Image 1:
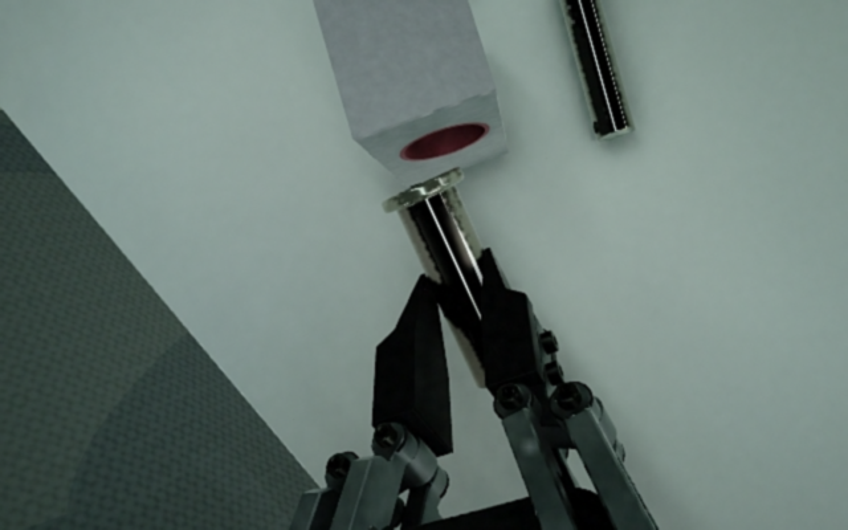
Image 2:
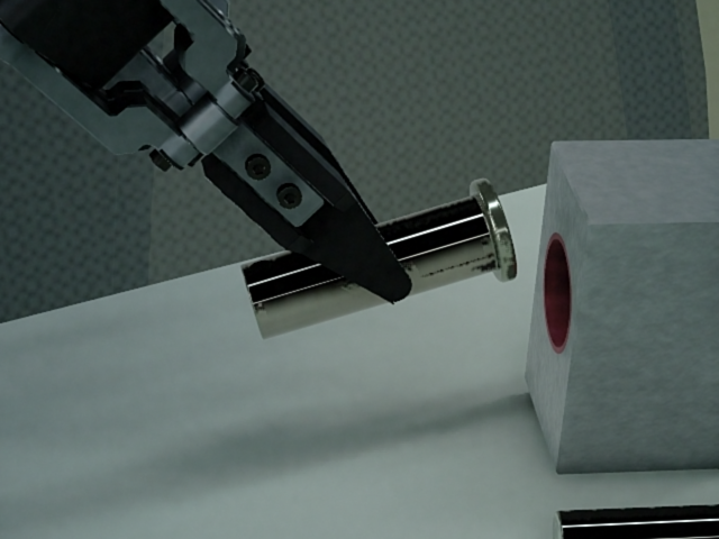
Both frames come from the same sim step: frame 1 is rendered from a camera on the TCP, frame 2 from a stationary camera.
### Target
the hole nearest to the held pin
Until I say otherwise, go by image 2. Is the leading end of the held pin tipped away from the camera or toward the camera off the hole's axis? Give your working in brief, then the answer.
If it were straight, the held pin would be seen about 79° from end-on
It's seen about 81° from end-on
Its tail end leans 81 - 79 = 2° away from the camera, so its leading end points toward the camera
Answer: Toward
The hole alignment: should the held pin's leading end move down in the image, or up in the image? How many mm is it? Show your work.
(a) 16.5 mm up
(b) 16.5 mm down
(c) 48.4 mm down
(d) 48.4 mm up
Leading end at [501, 228], hole at [556, 293]
Gap along the axis ≈ 13.5 mm
Pushed straight in, it lands at [553, 227]
Its miss has a component of 66.1 px up in the image
Scale that way ≈ 4.0 px/mm
Offset = 66.1 / 4.0 = 16.5 mm
Answer: b
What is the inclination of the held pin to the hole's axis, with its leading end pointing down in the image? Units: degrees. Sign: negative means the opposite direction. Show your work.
Leading end at [501, 228]
50 mm back along its center line: [308, 285]
If it were straight, that would be at [300, 231]
The difference has a component of 54.0 px down in the image
At about 4.06 px/mm, that's 54.0 / 4.06 = 13.3 mm
Its tail end leans asin(13.3 / 50) = 15° that way, so its leading end points up in the image
Answer: -15
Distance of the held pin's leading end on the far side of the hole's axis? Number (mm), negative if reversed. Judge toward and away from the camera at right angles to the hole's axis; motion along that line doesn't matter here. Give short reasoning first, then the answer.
Image 2: leading end at [501, 228], hole at [556, 293]
Image 1: leading end at [419, 184], hole at [444, 142]
Let g be the gap along the axis, d the offset away from image 2's camera, and s the offset downward in image 2
s ≈ -16.5 mm
In image 2 it looks 13.4 mm out along the axis: 0.97 g + 0.23 d = 13.4
In image 1 it looks -10.9 mm across the axis (right is positive): -0.82 d + 0.58 s = -10.9
Solving: g = 13.4 mm, d = 1.6 mm
Answer: +1.6
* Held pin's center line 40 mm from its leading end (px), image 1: [472, 302]
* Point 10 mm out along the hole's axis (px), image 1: [453, 171]
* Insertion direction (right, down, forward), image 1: [-0.28, -0.95, 0.11]
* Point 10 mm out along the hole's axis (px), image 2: [517, 294]
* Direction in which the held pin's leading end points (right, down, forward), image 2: [0.96, -0.29, 0.06]
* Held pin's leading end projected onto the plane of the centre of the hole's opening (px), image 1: [407, 142]
